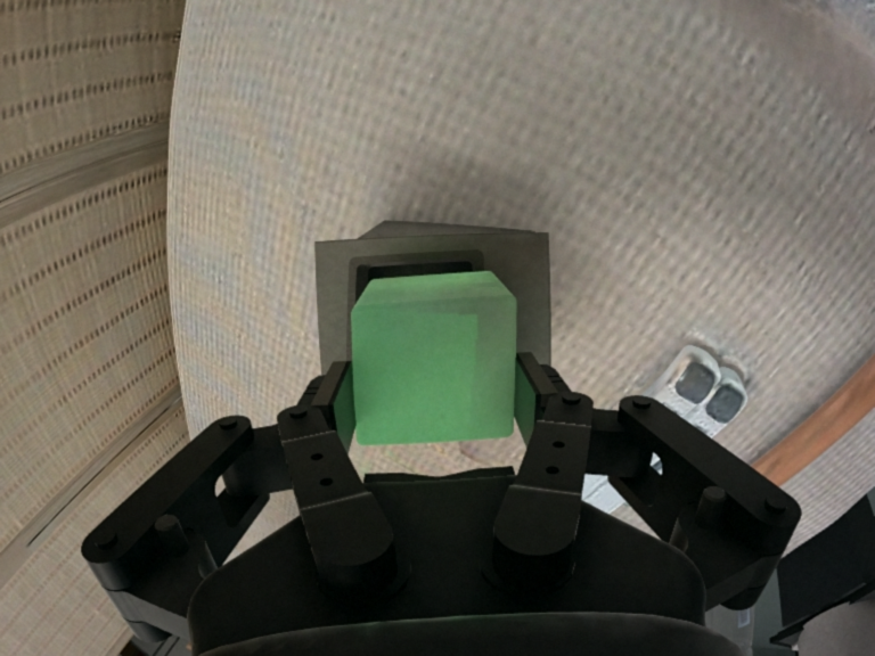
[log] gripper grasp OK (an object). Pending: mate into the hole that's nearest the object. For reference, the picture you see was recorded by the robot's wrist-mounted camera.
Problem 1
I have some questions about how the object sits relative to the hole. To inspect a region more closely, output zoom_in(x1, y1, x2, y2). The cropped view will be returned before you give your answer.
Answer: zoom_in(310, 180, 560, 430)
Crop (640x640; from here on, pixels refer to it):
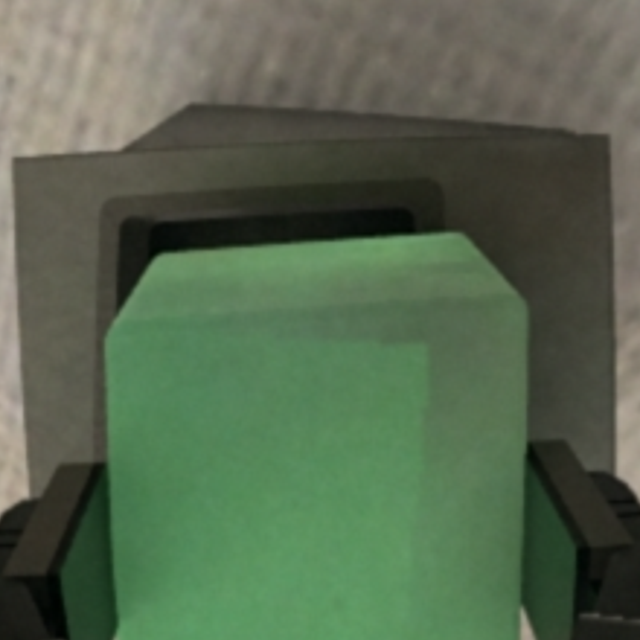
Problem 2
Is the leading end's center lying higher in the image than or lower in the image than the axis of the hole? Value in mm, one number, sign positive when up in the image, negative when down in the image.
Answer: -5.5
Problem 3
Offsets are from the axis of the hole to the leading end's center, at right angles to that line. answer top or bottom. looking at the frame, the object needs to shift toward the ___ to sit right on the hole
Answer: top
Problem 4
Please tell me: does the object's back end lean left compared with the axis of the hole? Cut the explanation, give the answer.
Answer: No
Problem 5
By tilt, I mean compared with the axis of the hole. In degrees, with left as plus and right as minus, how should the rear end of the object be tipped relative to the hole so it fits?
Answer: +4°
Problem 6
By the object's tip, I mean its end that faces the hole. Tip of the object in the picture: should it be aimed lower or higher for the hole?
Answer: lower
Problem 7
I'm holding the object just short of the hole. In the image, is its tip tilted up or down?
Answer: Up
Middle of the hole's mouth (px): (263, 354)
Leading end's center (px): (306, 389)
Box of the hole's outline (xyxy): [101, 199, 429, 505]
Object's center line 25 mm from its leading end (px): (309, 440)
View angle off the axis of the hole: 7°
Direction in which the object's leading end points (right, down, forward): [-0.04, -0.29, 0.96]
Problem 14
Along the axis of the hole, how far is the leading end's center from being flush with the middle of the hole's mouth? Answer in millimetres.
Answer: Unclear from nearly end-on: roughly 0 to 17 mm. A look from the side would help.
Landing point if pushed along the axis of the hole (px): (308, 385)
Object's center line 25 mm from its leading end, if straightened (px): (298, 408)
